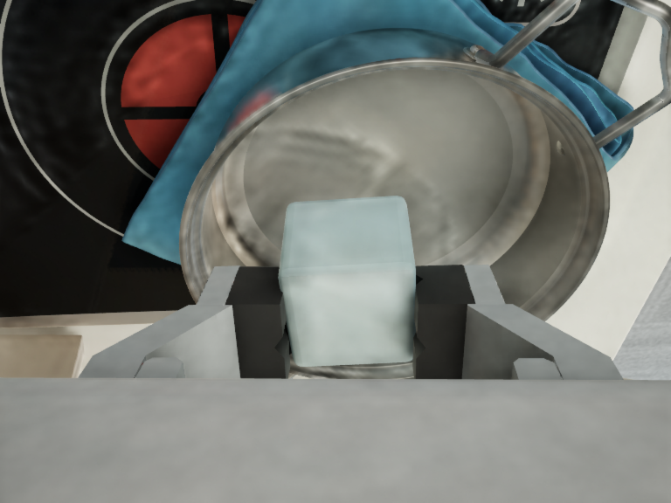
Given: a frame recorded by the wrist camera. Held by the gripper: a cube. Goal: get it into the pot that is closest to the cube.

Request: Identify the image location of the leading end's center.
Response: (349, 243)

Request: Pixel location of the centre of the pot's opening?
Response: (396, 257)

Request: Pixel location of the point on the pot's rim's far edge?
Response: (414, 373)

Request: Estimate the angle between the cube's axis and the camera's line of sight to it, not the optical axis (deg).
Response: 38.3

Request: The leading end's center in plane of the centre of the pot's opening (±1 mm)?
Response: No

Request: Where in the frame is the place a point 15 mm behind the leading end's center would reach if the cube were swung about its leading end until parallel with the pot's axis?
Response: (357, 296)

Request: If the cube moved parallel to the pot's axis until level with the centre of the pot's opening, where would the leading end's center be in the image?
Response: (345, 216)

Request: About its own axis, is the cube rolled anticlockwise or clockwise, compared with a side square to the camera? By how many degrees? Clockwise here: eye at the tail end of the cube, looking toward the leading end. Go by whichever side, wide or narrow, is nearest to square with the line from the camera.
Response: 3.2 degrees anticlockwise

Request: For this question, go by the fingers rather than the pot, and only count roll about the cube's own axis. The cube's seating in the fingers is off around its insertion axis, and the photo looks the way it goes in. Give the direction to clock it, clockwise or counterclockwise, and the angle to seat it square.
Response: clockwise, 2.5°

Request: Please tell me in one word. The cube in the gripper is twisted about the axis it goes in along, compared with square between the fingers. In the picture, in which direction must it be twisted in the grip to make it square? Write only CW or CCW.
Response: CW

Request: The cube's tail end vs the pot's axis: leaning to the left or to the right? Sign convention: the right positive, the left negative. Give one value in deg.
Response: -4.6

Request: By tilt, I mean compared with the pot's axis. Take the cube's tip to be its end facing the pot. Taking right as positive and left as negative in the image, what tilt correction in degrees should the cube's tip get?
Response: -4.6°

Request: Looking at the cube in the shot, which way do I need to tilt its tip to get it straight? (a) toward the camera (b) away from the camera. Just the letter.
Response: a

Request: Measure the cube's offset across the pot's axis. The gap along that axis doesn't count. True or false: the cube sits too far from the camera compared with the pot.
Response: False

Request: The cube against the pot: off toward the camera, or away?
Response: toward the camera

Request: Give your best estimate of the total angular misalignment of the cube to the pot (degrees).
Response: 7.1
